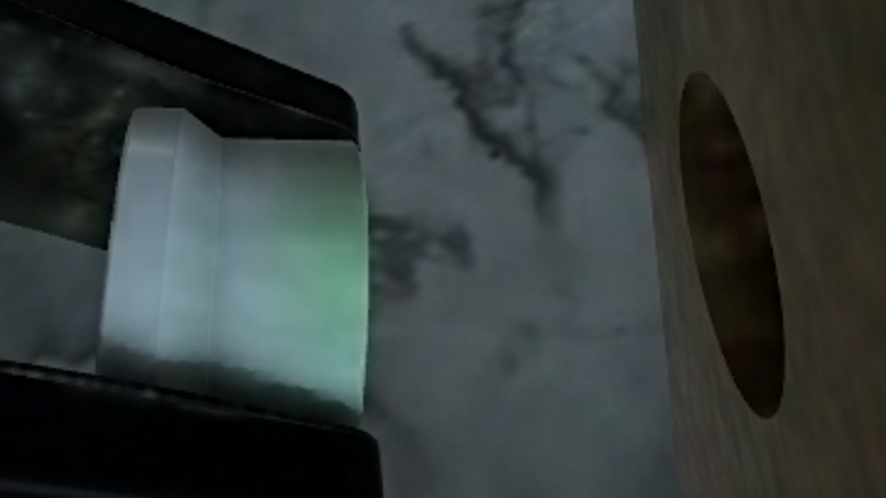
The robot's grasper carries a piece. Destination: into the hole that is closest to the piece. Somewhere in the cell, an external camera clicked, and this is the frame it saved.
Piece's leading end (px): (344, 315)
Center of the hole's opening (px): (724, 238)
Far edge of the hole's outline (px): (692, 245)
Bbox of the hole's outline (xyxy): [679, 70, 784, 418]
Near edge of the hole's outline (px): (768, 229)

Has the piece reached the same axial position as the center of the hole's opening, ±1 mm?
No
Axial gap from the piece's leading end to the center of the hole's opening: 33 mm
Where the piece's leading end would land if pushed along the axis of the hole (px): (723, 235)

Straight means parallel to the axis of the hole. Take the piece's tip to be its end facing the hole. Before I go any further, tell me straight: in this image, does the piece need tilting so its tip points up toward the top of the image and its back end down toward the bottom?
Yes

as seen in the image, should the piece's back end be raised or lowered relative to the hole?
it should be lowered.

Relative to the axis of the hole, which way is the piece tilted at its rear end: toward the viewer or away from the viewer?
Toward

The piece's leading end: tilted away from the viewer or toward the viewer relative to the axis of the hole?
Away
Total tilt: 16°
